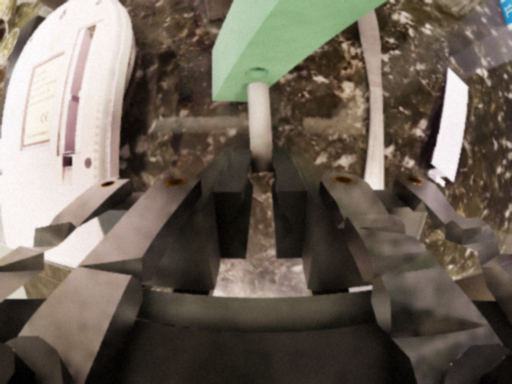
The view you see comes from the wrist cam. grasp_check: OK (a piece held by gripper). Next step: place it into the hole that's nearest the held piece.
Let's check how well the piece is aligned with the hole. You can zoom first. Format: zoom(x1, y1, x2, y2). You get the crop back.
zoom(180, 50, 290, 160)
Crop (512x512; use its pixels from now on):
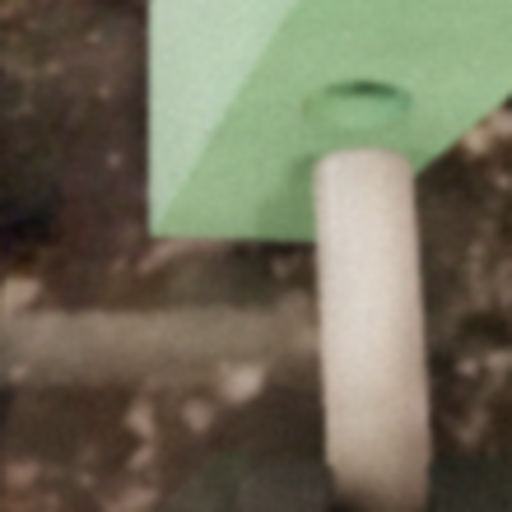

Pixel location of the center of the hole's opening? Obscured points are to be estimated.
x=357, y=105

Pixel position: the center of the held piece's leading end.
x=362, y=162

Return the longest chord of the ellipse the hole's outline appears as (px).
113 px

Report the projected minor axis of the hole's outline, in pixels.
47 px

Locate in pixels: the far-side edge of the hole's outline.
x=358, y=128

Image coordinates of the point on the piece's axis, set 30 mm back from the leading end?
x=378, y=438

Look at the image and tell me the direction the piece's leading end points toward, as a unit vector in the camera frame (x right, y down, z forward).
[-0.05, -1.00, -0.07]

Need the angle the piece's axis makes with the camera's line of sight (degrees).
67 deg

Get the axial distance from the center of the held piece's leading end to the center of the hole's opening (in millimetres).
3.2 mm

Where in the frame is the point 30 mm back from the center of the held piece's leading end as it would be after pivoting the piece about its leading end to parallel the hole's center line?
x=379, y=438

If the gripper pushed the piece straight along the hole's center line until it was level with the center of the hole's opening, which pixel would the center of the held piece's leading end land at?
x=360, y=135

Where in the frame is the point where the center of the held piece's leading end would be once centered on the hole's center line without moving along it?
x=359, y=134

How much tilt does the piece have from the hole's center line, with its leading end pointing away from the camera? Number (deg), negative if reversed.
0

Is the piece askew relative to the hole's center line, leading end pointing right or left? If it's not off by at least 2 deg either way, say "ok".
ok

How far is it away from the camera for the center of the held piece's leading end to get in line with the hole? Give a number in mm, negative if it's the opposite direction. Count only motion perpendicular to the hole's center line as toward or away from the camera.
-7.5

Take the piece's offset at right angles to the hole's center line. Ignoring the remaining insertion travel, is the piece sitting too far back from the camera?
Yes.
